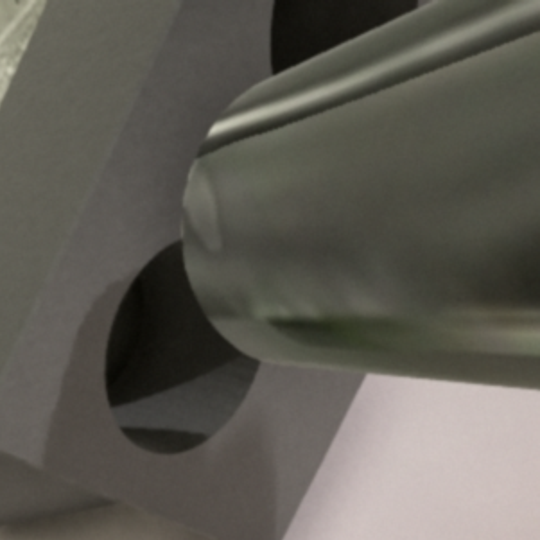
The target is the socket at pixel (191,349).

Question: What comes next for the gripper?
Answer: Tilt the held object's rear end 6.6° toward the bottom of the picture and 13.1° further from the camera, pivoting on its leading end. Move the held object 17.0 mm toward the bottom of the picture and 8.4 mm further from the camera. Then push it straight in.
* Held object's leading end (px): (299,224)
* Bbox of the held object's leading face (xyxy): [179, 73, 408, 364]
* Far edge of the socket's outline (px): (262,354)
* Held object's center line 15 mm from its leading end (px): (427,203)
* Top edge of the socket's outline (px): (217,234)
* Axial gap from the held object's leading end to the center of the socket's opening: 18.5 mm
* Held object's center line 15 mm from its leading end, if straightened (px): (445,229)
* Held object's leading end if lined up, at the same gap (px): (305,376)
